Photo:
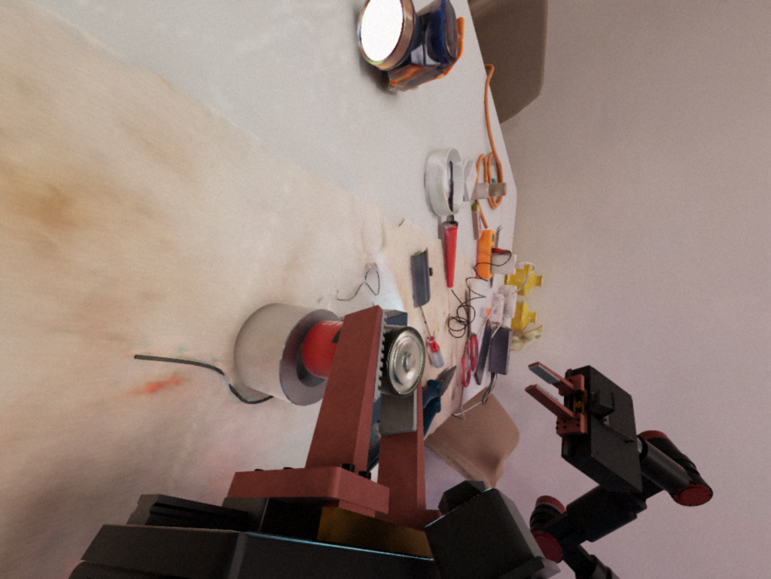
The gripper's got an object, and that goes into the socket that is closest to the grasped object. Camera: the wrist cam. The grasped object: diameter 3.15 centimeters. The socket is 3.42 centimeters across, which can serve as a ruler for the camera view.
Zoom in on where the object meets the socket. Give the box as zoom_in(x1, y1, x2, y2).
zoom_in(260, 270, 450, 460)
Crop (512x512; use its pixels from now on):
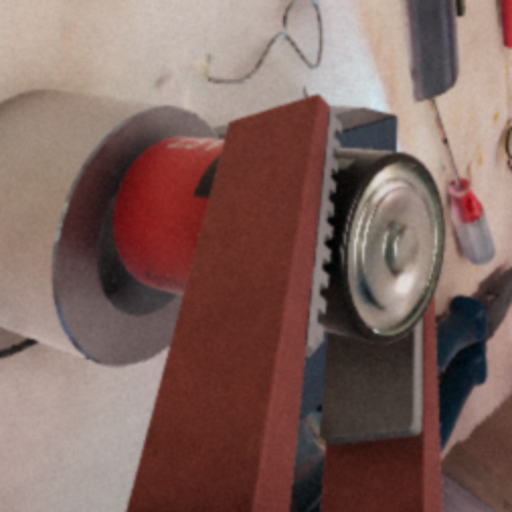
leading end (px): (173, 211)
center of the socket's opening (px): (157, 234)
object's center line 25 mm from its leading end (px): (259, 225)
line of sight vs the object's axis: 41°
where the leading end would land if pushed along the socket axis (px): (157, 207)
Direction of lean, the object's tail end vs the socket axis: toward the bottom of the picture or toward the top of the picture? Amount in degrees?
up, 2°
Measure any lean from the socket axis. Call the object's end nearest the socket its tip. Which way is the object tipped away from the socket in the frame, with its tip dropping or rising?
dropping
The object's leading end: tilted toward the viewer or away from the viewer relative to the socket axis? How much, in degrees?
away, 10°
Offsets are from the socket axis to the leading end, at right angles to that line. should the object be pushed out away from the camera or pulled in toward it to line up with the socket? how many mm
pushed out away from the camera, 2.4 mm
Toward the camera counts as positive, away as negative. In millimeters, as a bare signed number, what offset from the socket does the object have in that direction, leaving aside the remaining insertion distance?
2.4
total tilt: 10°
